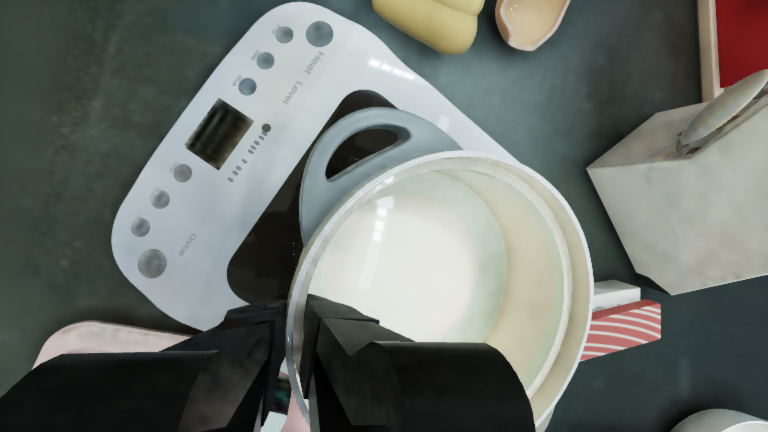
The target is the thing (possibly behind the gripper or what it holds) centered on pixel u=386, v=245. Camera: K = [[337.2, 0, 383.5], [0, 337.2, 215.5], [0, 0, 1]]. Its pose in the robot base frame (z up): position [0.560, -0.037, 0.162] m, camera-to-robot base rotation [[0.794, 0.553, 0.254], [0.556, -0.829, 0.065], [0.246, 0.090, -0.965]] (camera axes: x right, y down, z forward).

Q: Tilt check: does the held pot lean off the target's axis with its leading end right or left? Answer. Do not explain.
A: left
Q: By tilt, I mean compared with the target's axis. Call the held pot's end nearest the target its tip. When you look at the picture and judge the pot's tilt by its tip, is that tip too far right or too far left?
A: The tip is too far left.
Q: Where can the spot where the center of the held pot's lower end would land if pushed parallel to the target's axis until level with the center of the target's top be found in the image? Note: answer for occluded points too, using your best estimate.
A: [400, 273]
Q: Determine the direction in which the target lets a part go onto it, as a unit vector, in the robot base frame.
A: [0.00, 0.00, -1.00]
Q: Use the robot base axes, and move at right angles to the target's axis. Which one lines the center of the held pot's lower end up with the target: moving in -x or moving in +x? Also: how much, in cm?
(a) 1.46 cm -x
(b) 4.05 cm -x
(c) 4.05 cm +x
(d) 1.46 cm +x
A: a
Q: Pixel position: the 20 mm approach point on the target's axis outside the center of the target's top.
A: [397, 252]
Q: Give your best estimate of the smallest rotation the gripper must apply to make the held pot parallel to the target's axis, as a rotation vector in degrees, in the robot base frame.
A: [1, -4, 0]
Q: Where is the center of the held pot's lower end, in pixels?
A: [403, 275]
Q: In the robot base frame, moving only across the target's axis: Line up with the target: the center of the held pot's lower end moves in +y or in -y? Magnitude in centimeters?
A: 0.80 cm +y
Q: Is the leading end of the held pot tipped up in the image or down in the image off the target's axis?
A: up
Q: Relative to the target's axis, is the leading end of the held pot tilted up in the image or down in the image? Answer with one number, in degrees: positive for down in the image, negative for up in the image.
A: -2
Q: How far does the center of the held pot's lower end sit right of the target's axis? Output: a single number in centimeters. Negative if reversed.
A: +0.74
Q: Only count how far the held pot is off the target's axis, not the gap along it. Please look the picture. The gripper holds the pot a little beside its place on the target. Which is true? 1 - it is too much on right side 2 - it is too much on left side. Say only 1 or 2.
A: 1
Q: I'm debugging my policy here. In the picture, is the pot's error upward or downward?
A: Downward
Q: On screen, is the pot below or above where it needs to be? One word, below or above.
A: below
